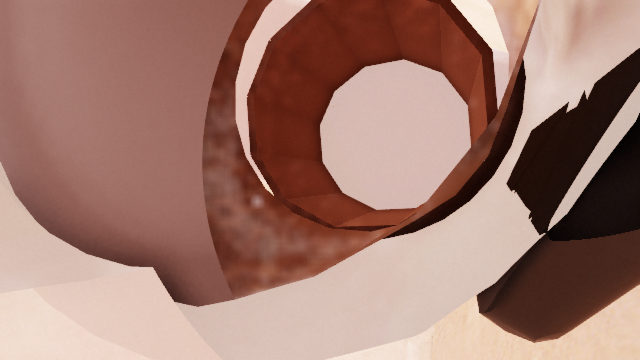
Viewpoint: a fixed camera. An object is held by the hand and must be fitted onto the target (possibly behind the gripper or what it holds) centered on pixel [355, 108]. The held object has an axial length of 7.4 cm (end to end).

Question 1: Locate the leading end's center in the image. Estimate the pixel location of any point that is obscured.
[351, 92]

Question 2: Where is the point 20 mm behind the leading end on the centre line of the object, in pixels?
[289, 49]

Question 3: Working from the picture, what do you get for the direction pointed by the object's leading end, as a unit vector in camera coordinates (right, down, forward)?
[0.38, -0.04, 0.92]

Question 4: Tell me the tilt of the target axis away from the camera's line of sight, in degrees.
19°

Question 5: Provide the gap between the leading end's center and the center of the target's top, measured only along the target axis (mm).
2 mm

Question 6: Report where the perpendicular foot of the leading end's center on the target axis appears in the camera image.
[352, 106]

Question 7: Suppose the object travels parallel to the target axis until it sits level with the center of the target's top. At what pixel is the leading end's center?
[355, 95]

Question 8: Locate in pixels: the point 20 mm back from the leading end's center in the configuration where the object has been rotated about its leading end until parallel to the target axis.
[295, 42]

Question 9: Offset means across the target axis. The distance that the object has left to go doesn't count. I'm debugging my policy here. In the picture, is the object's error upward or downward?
Upward

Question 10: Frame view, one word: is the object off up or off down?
up

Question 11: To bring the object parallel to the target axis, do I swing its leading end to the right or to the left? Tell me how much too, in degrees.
Left, 2°

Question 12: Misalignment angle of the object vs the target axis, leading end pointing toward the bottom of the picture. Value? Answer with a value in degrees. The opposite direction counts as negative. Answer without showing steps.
-2

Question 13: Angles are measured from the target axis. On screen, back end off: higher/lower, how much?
Lower, 2°
